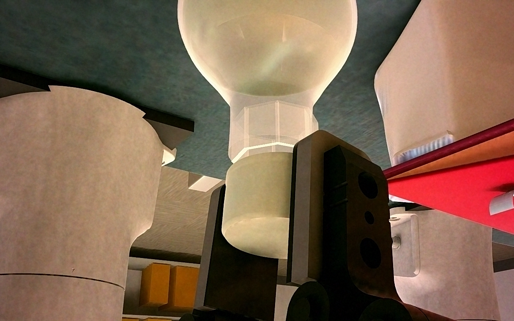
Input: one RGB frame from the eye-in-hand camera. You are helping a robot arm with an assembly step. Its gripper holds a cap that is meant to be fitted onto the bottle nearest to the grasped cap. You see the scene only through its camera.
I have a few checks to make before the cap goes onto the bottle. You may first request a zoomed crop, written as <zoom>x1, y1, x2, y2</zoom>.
<zoom>160, 100, 360, 300</zoom>
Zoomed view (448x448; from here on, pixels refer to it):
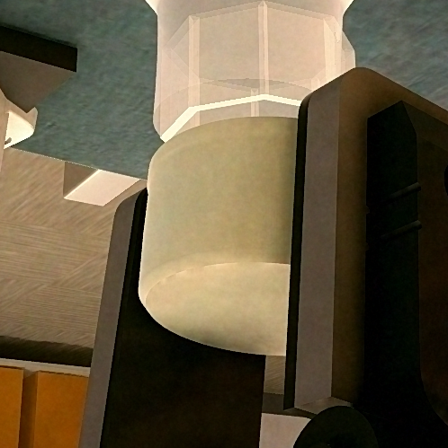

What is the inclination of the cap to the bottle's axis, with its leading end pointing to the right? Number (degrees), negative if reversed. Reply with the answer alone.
4

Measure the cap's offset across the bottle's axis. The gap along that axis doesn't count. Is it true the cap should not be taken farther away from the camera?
No

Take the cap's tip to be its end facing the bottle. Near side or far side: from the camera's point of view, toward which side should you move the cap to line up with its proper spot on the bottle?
Far side

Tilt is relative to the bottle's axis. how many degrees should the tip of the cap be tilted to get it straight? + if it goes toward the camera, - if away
+7°

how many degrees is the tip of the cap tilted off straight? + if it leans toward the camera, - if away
-7°

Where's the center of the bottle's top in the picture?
[260, 138]

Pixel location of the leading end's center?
[276, 183]

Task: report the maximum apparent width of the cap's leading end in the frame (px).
259 px

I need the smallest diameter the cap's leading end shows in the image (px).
121 px

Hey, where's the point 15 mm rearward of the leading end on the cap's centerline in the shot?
[270, 297]

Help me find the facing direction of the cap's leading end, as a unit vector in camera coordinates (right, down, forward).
[0.08, -0.86, 0.50]

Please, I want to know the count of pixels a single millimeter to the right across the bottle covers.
7.6

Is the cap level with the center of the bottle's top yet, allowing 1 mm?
No

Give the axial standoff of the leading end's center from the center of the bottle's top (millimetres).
9 mm

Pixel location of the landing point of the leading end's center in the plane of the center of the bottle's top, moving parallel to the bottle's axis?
[275, 116]

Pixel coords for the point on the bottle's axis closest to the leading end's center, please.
[261, 203]
